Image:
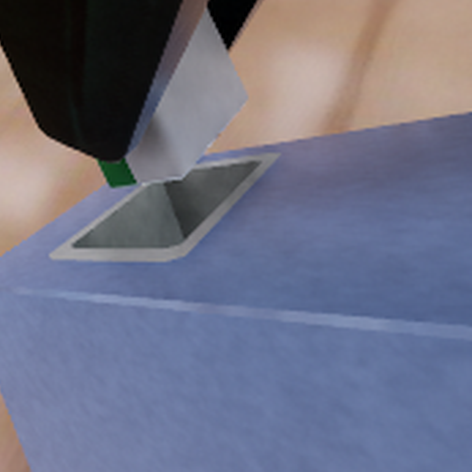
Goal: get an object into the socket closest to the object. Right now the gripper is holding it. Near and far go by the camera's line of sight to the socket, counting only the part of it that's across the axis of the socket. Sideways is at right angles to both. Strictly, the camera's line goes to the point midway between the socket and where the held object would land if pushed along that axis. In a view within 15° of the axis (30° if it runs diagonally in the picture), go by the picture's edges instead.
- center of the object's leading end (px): [183, 145]
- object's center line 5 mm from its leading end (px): [168, 113]
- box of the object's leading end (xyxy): [107, 101, 253, 193]
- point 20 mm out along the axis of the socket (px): [121, 76]
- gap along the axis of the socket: 8.1 mm
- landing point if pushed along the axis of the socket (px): [204, 199]
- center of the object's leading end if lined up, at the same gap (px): [149, 151]
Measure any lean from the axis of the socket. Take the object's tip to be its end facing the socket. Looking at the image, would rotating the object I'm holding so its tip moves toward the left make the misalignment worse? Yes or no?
No
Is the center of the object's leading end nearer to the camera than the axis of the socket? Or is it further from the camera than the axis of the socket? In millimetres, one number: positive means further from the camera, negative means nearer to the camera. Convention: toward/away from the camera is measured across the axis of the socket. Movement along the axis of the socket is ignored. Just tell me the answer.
-2.4
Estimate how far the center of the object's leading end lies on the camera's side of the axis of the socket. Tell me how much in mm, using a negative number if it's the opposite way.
2.4
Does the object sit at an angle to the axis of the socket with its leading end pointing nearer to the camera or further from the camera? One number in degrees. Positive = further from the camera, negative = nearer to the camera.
5
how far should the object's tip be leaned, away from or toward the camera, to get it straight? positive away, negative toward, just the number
-5°
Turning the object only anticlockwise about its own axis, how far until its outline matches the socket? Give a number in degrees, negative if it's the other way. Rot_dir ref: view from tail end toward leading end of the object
0
